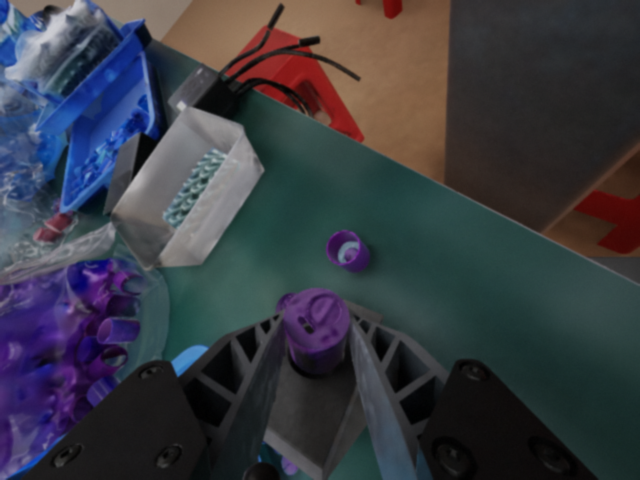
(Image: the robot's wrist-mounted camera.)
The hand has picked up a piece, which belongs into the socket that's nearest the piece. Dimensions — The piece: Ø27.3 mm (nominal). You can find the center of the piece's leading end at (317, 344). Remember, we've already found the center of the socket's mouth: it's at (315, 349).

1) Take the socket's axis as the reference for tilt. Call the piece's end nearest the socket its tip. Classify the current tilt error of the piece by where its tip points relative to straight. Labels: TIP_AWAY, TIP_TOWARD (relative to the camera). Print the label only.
TIP_AWAY

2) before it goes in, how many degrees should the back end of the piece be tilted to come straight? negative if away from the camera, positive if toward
-11°

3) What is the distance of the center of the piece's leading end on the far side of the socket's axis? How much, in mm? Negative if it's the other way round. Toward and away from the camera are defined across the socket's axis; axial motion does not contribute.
0

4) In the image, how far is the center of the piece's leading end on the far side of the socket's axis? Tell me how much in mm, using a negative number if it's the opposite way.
0
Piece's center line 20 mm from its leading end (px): (316, 326)
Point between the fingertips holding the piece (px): (317, 323)
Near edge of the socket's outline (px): (316, 379)
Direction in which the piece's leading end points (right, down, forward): [0.00, 0.70, 0.72]
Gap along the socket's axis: 4 mm
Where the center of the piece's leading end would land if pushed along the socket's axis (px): (317, 348)
